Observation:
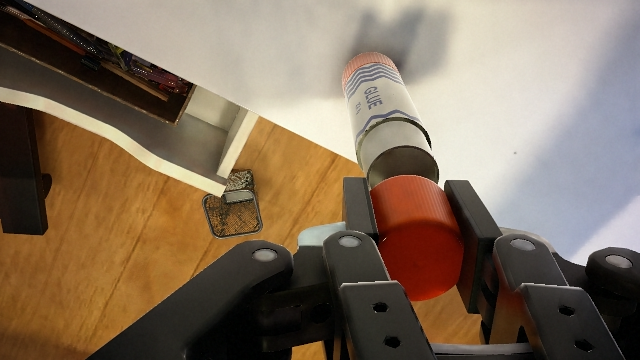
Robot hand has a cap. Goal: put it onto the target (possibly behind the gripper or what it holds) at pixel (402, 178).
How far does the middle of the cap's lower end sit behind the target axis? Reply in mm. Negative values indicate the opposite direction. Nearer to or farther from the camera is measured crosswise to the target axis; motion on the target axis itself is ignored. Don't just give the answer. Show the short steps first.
Leading end at [404, 214], target at [402, 178]
Gap along the axis ≈ 16.2 mm
Pushed straight on, it lands at [396, 187]
Its miss has a component of 6.9 px away from the viewer
Scale that way ≈ 2.67 px/mm
Offset = 6.9 / 2.67 = 2.6 mm
Answer: +2.6
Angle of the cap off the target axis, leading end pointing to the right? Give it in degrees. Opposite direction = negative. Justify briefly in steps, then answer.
Leading end at [404, 214]
20 mm back along its center line: [415, 254]
If it were straight, that would be at [416, 254]
The difference has a component of 1.0 px to the left
At about 3.78 px/mm, that's 1.0 / 3.78 = 0.3 mm
Its tail end leans asin(0.3 / 20) = 1° that way, so its leading end points to the right
Answer: +1
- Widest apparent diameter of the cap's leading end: 92 px
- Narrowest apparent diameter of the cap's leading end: 76 px
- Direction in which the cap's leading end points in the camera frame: [-0.01, -0.47, 0.88]
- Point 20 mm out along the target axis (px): [413, 211]
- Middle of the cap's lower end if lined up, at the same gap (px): [411, 204]
